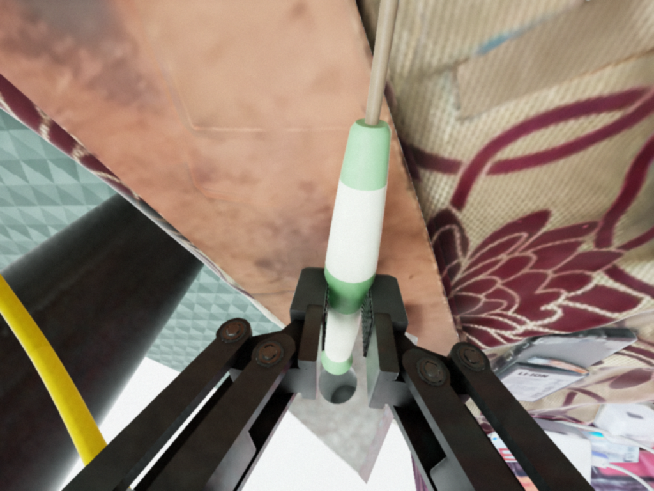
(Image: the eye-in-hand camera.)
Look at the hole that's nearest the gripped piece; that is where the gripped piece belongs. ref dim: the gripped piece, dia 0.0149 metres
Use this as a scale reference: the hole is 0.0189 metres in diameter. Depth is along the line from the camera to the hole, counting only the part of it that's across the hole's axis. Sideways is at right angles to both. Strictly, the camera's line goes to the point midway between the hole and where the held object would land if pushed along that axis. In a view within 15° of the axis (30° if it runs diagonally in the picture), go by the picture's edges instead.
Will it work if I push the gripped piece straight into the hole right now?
Not yet. Swing the gripped piece's tail end 10.7 deg left and 6.9 deg to the far side, pivoting on its leading end. Move the gripped piece 3.4 mm left and 5.1 mm to the near side. Then guide it straight in.
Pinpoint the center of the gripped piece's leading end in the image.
(336, 359)
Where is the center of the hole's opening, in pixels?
(337, 381)
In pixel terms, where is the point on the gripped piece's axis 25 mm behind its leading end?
(340, 334)
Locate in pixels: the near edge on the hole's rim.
(345, 402)
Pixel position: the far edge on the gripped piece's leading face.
(331, 344)
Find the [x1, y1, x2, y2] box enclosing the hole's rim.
[318, 361, 357, 404]
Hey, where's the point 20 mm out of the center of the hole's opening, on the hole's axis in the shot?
(330, 363)
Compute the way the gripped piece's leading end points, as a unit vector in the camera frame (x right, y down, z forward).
[-0.03, 0.73, 0.69]
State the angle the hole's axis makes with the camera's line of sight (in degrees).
20.8
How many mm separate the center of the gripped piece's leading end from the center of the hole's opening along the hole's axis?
10.2 mm
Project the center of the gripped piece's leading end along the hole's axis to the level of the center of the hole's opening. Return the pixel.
(339, 368)
